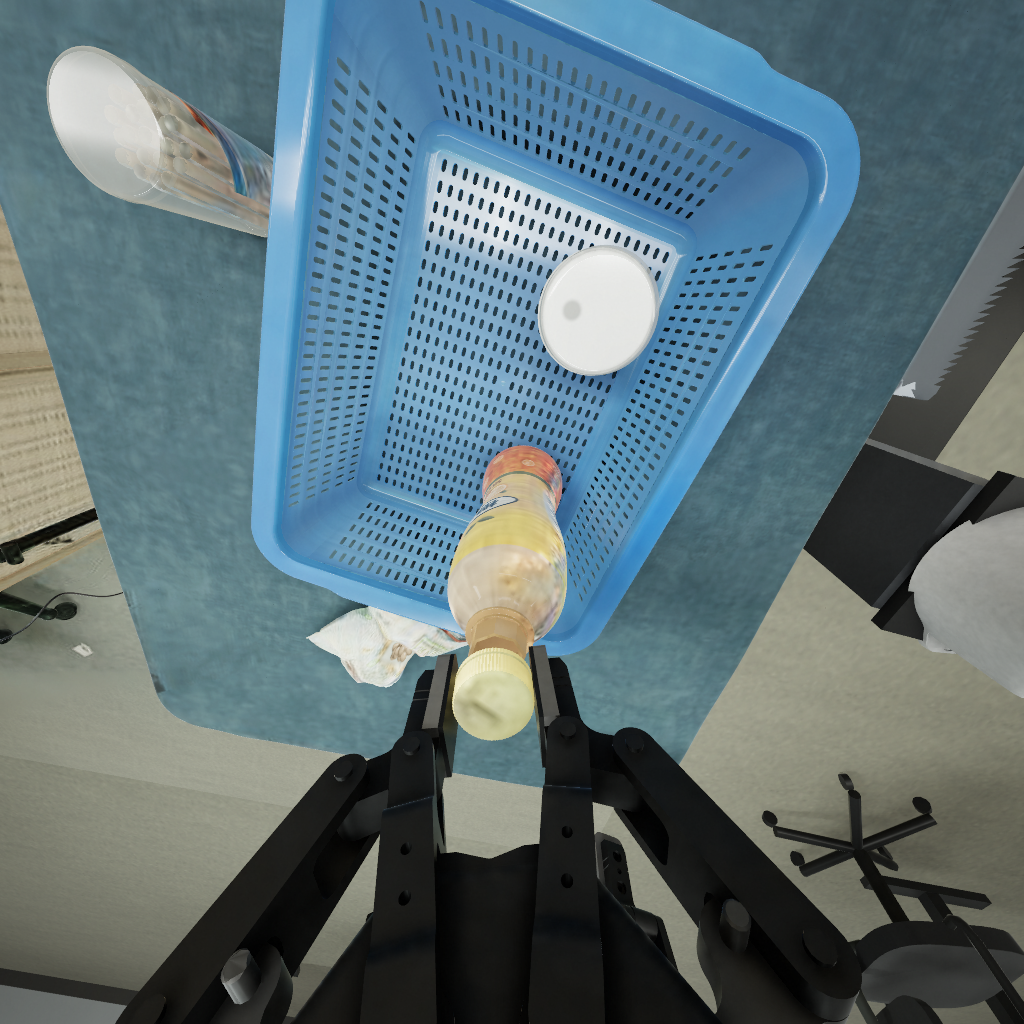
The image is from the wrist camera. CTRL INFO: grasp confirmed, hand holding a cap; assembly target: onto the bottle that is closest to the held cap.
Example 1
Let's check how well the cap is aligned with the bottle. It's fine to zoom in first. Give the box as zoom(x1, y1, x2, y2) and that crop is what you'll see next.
zoom(430, 600, 580, 750)
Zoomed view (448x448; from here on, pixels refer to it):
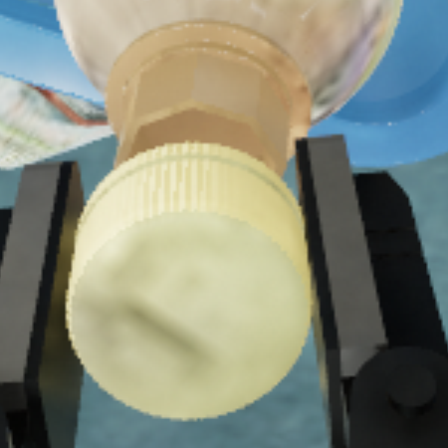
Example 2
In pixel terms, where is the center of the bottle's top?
x=199, y=167
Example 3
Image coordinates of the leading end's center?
x=192, y=246
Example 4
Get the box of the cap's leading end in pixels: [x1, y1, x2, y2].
[75, 141, 307, 348]
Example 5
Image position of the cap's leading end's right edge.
x=306, y=257
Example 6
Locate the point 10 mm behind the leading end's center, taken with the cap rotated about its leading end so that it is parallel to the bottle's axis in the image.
x=183, y=312
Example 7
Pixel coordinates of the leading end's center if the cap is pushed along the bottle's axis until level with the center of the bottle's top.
x=203, y=158
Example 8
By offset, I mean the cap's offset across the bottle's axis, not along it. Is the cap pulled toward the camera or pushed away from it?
pulled
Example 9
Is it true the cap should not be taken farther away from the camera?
No
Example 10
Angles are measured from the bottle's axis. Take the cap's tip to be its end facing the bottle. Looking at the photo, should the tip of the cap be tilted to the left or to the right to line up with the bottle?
To the right.
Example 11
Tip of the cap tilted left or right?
Left
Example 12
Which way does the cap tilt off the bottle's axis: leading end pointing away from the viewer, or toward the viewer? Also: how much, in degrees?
away, 14°
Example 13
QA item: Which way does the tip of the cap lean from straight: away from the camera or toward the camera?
The tip leans 14° away from the camera.
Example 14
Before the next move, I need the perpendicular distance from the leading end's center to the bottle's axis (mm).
2 mm
